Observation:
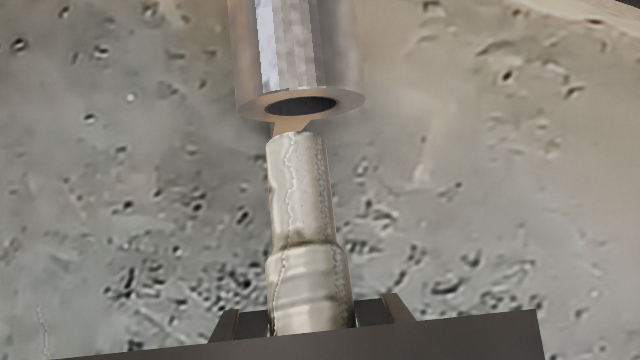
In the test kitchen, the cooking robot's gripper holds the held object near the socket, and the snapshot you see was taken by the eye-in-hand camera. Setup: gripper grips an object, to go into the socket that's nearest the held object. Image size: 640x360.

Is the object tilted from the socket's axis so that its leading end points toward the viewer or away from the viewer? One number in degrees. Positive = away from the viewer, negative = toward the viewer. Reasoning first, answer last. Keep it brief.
If it were straight, the object would be seen about 79° from end-on
It's seen about 64° from end-on
Its rear end leans 79 - 64 = 15° toward the viewer, so its leading end points away from the viewer
Answer: +15
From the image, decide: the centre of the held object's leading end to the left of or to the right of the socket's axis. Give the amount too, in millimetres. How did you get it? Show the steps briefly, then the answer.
Leading end at (295, 144), socket at (302, 106)
Gap along the axis ≈ 11.3 mm
Pushed straight in, it lands at (291, 107)
Its miss has a component of 10.2 px to the left
Scale that way ≈ 3.34 px/mm
Offset = 10.2 / 3.34 = 3.1 mm
Answer: 3.1 mm left
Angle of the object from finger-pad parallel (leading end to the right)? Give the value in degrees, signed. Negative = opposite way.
0
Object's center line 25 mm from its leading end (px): (303, 223)
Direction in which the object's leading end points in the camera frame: [-0.10, -0.91, 0.39]
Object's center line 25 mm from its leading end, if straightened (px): (303, 228)
